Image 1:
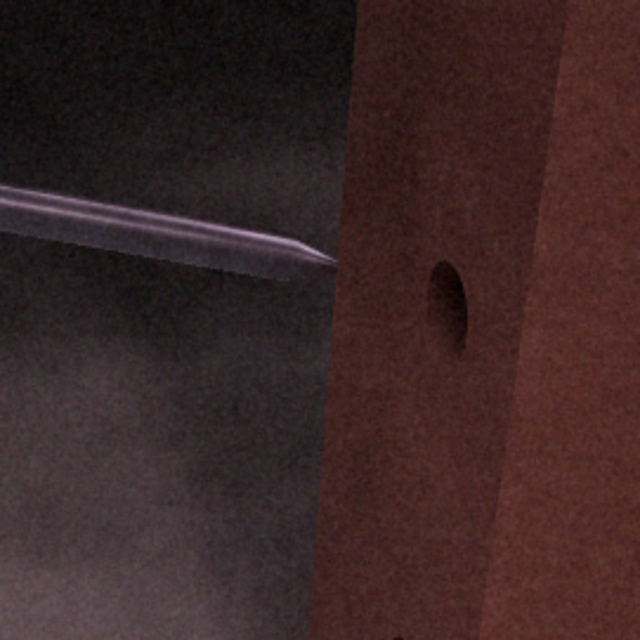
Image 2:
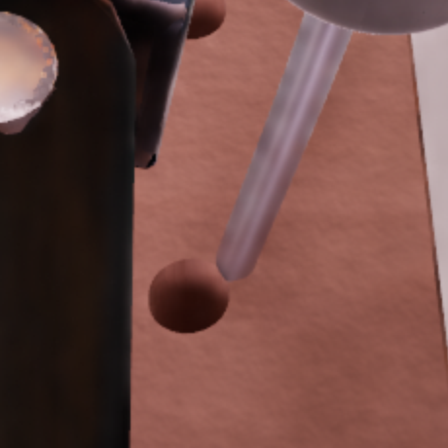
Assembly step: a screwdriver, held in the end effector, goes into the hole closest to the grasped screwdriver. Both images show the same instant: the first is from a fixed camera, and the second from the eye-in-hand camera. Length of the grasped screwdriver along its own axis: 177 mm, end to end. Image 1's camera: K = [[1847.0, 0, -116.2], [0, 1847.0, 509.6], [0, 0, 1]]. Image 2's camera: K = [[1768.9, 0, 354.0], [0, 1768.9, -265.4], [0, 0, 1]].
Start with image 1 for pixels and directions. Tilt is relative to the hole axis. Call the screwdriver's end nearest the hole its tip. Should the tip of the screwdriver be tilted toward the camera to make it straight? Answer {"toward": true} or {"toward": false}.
{"toward": false}

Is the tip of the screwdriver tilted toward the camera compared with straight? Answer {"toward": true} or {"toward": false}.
{"toward": true}

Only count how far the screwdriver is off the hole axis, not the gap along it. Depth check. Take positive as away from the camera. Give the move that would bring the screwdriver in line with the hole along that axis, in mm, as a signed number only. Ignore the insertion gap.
-2.7

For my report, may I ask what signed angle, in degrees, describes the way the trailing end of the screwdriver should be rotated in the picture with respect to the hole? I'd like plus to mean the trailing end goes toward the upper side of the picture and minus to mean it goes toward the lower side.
-15.6°

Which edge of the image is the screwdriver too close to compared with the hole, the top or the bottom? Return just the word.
top
